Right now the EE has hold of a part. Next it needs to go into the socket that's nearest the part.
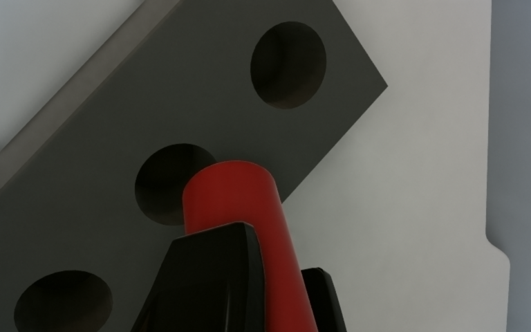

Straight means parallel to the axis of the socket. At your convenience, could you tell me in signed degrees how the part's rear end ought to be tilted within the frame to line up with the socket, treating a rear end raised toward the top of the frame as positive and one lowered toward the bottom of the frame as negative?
+24.4°
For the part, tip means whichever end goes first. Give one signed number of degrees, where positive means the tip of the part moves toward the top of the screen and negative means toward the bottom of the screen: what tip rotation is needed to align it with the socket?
-24.4
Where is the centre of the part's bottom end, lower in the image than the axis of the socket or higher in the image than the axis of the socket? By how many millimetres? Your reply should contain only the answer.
Higher, 3.7 mm
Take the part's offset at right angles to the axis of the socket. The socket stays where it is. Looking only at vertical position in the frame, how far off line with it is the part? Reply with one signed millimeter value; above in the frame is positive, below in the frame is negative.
+3.7 mm
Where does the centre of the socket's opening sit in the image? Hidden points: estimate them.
(180, 185)
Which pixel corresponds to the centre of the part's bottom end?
(229, 191)
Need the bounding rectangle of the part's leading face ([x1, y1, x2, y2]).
[182, 158, 274, 220]
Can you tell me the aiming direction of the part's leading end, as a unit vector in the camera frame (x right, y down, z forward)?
[-0.20, -0.71, 0.67]
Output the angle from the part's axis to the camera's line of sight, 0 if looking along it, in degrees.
49.9 deg
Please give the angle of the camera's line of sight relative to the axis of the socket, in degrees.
27.3 deg
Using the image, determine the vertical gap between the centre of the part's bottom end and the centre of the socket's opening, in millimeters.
18.1 mm
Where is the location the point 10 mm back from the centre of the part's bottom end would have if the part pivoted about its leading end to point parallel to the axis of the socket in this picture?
(242, 205)
